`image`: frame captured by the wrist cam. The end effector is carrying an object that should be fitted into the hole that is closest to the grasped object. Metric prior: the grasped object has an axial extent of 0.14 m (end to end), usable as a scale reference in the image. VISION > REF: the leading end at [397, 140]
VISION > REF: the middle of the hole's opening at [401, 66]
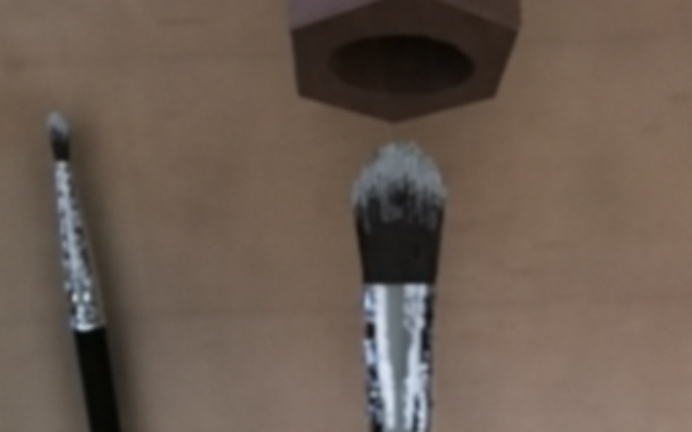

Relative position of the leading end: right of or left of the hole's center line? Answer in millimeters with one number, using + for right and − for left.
0
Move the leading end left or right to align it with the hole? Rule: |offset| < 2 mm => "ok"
ok
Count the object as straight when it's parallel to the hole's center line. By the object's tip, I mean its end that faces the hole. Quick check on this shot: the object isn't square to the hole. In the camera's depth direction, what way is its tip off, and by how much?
Toward the camera, 17°
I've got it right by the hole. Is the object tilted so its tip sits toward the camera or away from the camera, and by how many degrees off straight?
Tip toward the camera, 17°
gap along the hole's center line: 8 mm
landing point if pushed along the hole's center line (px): [396, 66]
